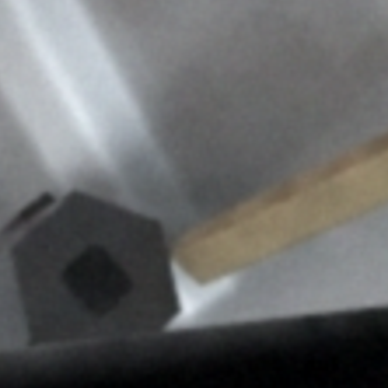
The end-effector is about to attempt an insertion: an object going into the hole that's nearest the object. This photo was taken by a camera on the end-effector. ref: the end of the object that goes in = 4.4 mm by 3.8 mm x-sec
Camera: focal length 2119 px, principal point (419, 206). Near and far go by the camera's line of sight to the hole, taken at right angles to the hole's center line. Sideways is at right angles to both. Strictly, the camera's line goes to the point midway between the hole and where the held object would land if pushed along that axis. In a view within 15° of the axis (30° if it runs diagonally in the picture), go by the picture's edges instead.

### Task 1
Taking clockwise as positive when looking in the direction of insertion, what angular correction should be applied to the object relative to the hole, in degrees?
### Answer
9°
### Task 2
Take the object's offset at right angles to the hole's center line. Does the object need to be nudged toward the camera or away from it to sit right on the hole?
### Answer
Toward it
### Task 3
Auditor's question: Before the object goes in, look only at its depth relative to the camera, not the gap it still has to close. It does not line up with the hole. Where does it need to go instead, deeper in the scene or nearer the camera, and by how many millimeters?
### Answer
Nearer the camera, 8.9 mm
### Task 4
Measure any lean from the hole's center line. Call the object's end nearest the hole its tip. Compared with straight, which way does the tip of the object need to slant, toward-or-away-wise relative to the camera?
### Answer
Away from the camera
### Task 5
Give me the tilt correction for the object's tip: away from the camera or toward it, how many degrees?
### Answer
Away from the camera, 9°
